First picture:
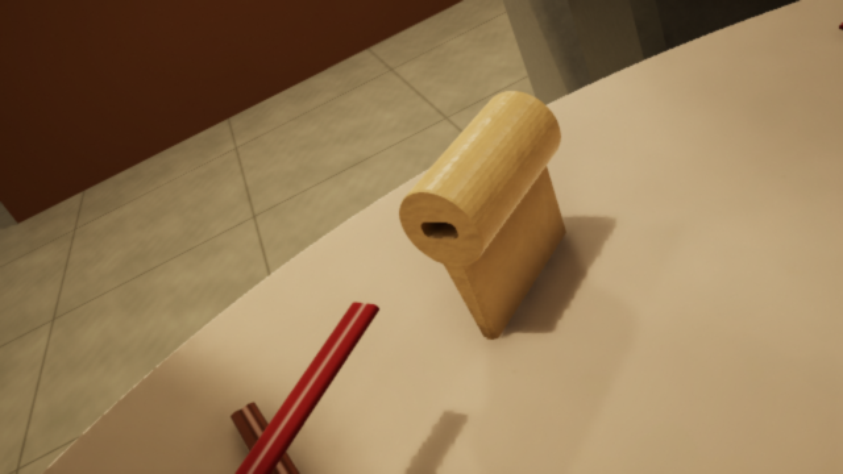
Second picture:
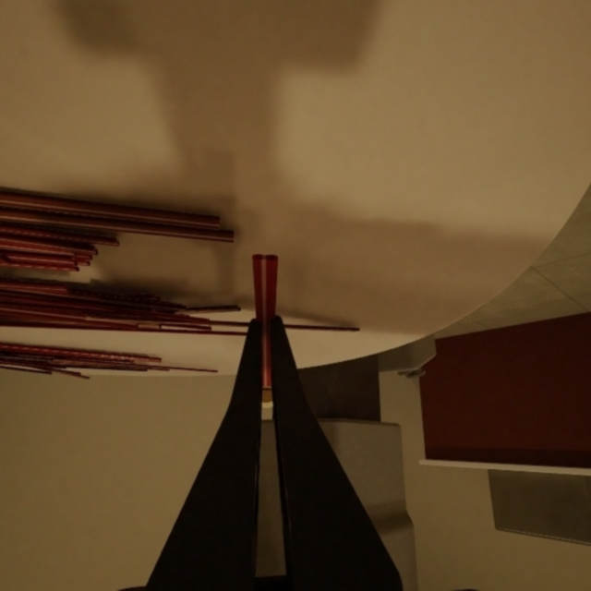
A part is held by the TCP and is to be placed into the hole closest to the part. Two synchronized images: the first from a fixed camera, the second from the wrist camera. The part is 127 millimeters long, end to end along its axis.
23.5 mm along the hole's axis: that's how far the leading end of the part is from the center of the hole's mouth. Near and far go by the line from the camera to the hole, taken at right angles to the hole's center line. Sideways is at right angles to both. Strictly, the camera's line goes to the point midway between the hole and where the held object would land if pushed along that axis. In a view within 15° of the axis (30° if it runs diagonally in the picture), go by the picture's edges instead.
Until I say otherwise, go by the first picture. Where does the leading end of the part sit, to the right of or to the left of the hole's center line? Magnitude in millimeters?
Left, 1.7 mm

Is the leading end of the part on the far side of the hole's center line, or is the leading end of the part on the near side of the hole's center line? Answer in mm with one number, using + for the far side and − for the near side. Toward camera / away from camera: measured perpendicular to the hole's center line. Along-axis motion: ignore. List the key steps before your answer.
Leading end at [365, 306], hole at [439, 230]
Gap along the axis ≈ 23.5 mm
Pushed straight in, it lands at [434, 222]
Its miss has a component of 3.1 px to the near side
Scale that way ≈ 3.25 px/mm
Offset = 3.1 / 3.25 = 1.0 mm
=> -1.0

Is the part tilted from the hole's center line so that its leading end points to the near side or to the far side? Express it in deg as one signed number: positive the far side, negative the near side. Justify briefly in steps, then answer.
If it were straight, the part would be seen about 60° from end-on
It's seen about 64° from end-on
Its tail end leans 64 - 60 = 4° to the far side, so its leading end points to the near side
=> -4
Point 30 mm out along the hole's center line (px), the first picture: [350, 341]
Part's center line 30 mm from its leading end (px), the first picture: [264, 455]
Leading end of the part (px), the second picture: [266, 384]
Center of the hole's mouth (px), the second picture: [266, 386]
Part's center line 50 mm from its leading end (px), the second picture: [265, 355]
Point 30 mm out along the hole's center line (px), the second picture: [265, 379]
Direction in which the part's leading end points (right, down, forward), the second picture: [-0.06, 0.43, 0.90]
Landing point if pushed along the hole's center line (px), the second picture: [266, 390]
